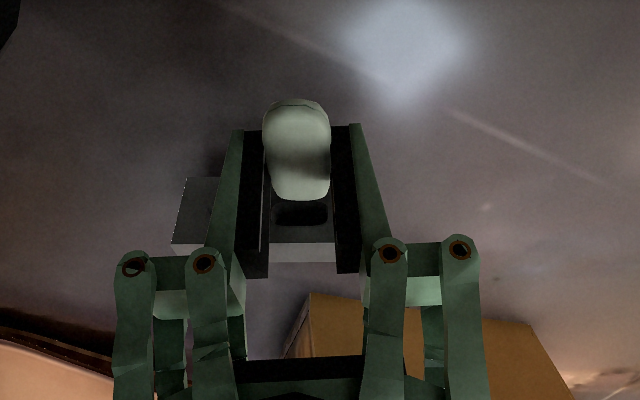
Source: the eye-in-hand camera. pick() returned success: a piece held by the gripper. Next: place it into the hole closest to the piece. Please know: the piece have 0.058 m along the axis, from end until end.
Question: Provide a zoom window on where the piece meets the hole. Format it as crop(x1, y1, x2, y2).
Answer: crop(210, 80, 400, 270)
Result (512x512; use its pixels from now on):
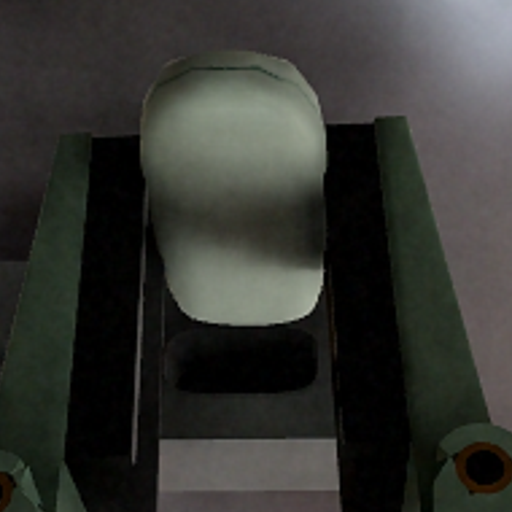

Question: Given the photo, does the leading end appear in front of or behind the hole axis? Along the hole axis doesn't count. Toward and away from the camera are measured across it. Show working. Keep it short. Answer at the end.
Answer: Leading end at [250, 315], hole at [241, 359]
Gap along the axis ≈ 6.6 mm
Pushed straight in, it lands at [252, 337]
Its miss has a component of 20.7 px away from the viewer
Scale that way ≈ 4.89 px/mm
Offset = 20.7 / 4.89 = 4.2 mm
Final answer: Behind

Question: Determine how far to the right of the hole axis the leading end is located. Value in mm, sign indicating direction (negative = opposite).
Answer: 2.4

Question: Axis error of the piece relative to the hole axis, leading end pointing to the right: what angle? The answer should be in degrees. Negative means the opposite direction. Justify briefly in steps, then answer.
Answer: Leading end at [250, 315]
50 mm back along its center line: [229, 113]
If it were straight, that would be at [225, 92]
The difference has a component of 2.0 px to the right
At about 7.84 px/mm, that's 2.0 / 7.84 = 0.3 mm
Its tail end leans asin(0.3 / 50) = 0° that way
Final answer: 0

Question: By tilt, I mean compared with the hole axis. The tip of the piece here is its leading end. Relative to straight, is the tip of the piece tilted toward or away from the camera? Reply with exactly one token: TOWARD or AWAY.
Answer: AWAY
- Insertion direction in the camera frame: [0.03, 0.57, 0.82]
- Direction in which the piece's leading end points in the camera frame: [0.01, 0.51, 0.86]
